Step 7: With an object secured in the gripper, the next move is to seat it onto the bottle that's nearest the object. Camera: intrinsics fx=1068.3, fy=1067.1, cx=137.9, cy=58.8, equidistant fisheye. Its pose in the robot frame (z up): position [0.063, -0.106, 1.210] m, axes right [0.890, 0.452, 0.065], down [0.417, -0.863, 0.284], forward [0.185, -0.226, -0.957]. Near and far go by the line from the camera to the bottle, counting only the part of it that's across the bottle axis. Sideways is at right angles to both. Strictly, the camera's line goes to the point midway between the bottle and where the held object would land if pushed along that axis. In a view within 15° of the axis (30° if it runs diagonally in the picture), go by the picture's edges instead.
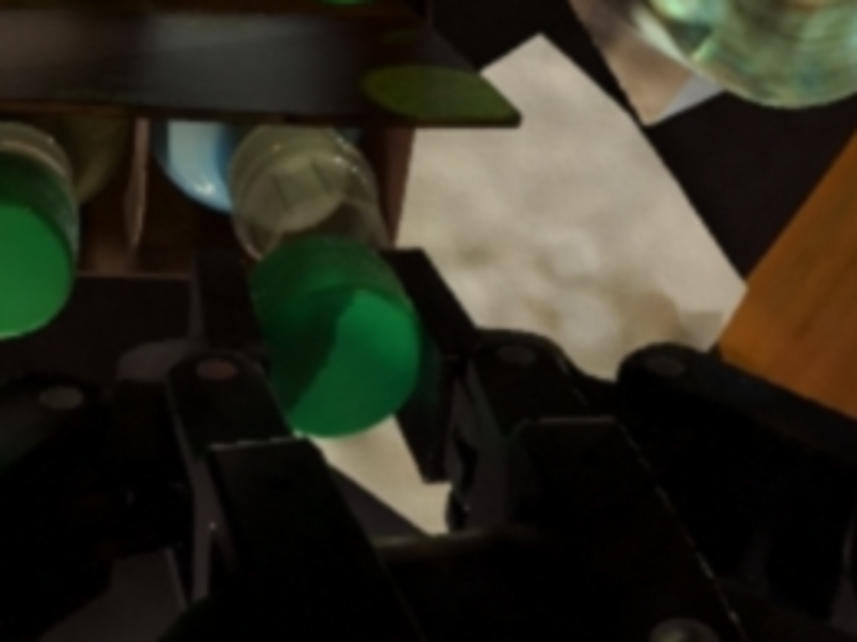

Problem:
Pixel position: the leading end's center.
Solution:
(316, 309)
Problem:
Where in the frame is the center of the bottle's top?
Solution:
(328, 250)
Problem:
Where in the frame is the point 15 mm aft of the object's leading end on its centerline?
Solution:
(335, 354)
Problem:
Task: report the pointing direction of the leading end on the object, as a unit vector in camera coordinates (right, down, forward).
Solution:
[-0.02, -0.21, 0.98]
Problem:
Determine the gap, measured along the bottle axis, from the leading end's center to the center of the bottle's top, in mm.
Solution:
9 mm
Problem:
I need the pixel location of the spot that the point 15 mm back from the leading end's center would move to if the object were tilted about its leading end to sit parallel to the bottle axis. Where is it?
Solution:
(339, 361)
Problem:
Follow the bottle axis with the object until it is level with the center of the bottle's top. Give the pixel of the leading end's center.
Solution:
(305, 282)
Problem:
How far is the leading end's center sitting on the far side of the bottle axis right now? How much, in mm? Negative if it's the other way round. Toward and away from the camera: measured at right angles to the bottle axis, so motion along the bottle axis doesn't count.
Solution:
4
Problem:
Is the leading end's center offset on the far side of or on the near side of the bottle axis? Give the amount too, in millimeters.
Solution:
far side, 4 mm
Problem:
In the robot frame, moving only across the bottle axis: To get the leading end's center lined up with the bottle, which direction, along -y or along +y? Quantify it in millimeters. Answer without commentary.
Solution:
+y, 7 mm
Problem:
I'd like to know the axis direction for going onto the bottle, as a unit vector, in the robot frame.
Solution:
[0.00, 0.00, -1.00]
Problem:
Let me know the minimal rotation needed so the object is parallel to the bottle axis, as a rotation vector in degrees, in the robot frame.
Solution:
[3, 4, 0]
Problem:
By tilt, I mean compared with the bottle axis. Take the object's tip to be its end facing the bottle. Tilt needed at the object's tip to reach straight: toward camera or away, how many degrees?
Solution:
Toward, 5°
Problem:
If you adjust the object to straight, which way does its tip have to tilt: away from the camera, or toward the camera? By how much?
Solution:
Toward the camera, 5 degrees
